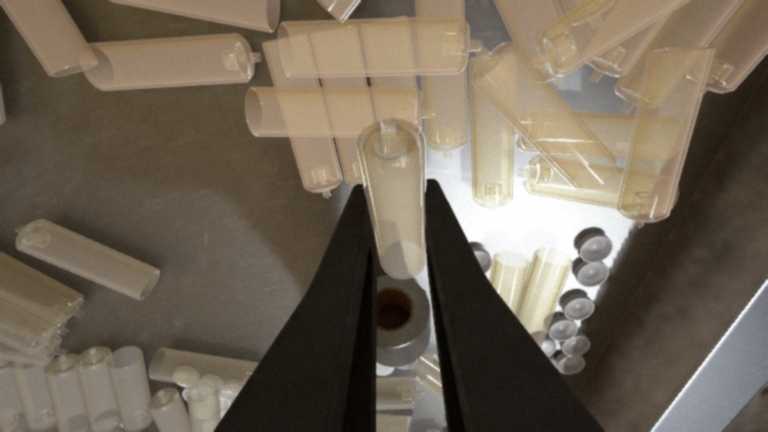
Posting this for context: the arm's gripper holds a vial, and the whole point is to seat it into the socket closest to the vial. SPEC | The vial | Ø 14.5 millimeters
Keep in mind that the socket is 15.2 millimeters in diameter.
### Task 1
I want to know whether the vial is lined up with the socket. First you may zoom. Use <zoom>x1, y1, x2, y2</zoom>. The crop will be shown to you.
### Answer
<zoom>260, 110, 530, 380</zoom>
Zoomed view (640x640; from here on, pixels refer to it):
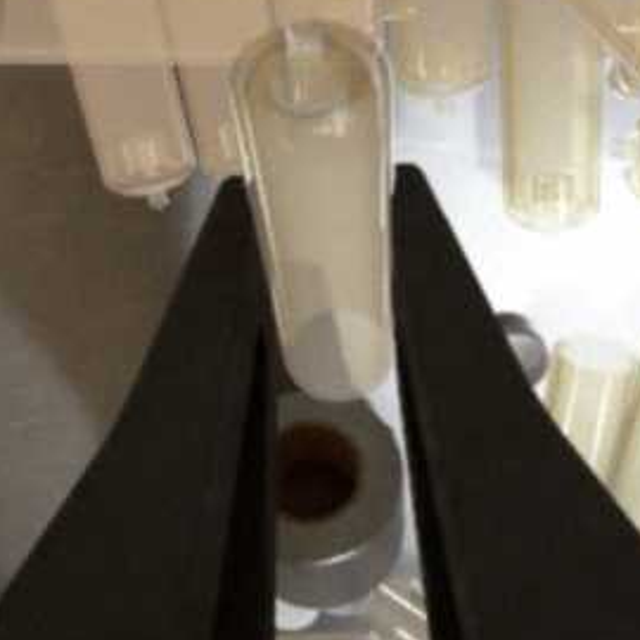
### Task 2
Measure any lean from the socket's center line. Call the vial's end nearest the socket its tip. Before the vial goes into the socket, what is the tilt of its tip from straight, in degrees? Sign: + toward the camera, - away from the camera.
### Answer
-4°
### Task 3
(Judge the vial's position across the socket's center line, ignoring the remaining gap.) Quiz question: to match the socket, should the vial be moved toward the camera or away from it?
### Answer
Toward it
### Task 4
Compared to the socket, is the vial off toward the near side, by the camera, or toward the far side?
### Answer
Toward the far side, 3 mm.
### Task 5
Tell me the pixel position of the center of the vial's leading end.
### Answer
(339, 351)
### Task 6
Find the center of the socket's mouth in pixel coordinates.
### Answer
(309, 470)
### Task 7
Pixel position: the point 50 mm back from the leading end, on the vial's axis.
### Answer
(305, 62)
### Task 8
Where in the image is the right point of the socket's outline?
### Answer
(359, 462)
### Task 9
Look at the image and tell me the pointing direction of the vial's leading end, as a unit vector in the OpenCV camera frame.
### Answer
[0.10, 0.57, 0.81]
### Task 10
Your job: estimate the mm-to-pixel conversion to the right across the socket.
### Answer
6.7
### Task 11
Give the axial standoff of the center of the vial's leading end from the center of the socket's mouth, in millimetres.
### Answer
26 mm
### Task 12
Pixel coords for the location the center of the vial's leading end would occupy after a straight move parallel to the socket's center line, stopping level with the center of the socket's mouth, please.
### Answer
(350, 443)
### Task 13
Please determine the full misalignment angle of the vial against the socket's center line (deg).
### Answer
4 degrees
